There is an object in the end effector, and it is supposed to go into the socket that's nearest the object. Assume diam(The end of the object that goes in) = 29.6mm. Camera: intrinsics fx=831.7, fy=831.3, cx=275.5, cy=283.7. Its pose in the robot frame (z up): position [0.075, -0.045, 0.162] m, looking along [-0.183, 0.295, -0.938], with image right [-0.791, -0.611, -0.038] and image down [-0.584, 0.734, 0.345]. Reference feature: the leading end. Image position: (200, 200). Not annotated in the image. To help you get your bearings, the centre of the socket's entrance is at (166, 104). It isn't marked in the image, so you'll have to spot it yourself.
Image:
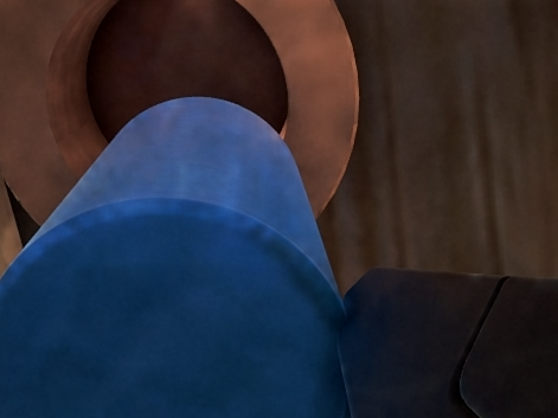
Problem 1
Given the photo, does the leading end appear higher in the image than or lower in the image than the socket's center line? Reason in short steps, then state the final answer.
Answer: Leading end at (200, 200), socket at (166, 104)
Gap along the axis ≈ 3.9 mm
Pushed straight in, it lands at (203, 193)
Its miss has a component of 88.5 px down in the image
Scale that way ≈ 6.82 px/mm
Offset = 88.5 / 6.82 = 13.0 mm
Final answer: lower
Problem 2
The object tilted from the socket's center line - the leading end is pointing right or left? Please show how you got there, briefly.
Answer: Leading end at (200, 200)
50 mm back along its center line: (174, 334)
If it were straight, that would be at (129, 342)
The difference has a component of 44.9 px right
At about 11.35 px/mm, that's 44.9 / 11.35 = 4.0 mm
Its back end leans asin(4.0 / 50) = 5° that way, so its leading end points left
Final answer: left
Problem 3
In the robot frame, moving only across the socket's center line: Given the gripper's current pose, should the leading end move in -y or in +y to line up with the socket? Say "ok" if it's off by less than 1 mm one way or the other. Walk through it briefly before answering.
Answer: Move right ≈ -4.9 mm, along [-0.79, -0.61, 0.00]
Move down in the image ≈ -13.0 mm, along [-0.61, 0.79, 0.00]
y: -4.9 × -0.61 + -13.0 × 0.79 = -7.3 mm
Final answer: -y
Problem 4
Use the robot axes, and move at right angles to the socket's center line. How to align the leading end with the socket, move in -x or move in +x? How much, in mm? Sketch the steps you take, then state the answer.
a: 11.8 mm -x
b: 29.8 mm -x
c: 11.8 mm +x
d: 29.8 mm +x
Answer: Move right ≈ -4.9 mm, along [-0.79, -0.61, 0.00]
Move down in the image ≈ -13.0 mm, along [-0.61, 0.79, 0.00]
x: -4.9 × -0.79 + -13.0 × -0.61 = 11.8 mm
Final answer: c
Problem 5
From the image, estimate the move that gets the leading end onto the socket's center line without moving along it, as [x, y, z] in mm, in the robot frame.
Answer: [11.8, -7.3, 0.0]
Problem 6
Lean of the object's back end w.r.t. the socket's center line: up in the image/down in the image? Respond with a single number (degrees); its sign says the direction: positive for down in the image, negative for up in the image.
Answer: -1
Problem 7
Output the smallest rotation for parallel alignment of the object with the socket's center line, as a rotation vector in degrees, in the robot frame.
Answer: [-3, 3, 0]
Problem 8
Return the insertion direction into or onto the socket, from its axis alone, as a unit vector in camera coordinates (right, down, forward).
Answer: [0.04, -0.35, 0.94]
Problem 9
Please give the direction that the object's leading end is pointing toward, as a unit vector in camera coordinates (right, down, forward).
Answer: [-0.04, -0.33, 0.94]
